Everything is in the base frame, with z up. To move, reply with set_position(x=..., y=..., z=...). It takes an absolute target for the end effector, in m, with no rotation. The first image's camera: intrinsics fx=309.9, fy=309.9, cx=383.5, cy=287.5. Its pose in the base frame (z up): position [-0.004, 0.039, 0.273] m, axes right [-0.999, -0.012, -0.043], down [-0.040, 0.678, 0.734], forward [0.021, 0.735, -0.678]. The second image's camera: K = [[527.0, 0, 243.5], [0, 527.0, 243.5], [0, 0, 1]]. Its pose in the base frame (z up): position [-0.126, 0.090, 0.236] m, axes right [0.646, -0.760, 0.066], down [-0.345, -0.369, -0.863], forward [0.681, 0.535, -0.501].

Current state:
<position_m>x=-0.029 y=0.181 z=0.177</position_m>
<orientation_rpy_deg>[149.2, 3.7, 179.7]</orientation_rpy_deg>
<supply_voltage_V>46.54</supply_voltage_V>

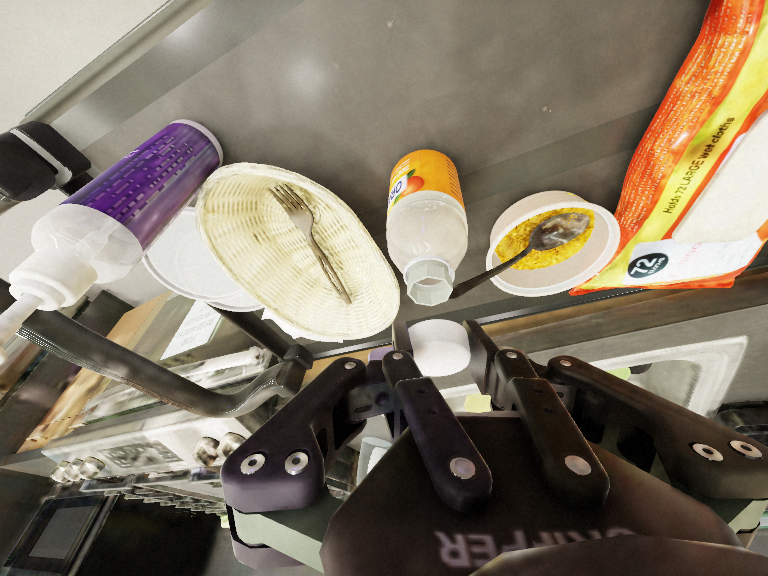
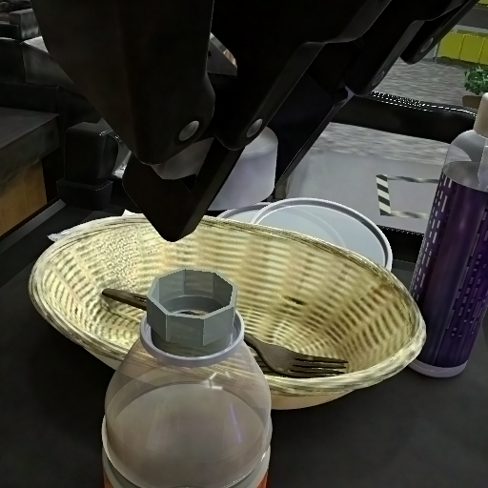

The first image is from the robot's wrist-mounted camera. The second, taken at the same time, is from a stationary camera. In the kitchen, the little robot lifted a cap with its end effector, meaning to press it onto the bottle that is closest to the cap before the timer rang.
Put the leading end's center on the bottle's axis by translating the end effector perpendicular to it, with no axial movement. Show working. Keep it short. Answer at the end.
Now at x=-0.029 y=0.181 z=0.177
Move by x=0.000 y=0.006 z=0.000
x: -0.029 + 0.000 = -0.029
y: 0.181 + 0.006 = 0.187
z: 0.177 + 0.000 = 0.177
Answer: set_position(x=-0.029, y=0.187, z=0.177)
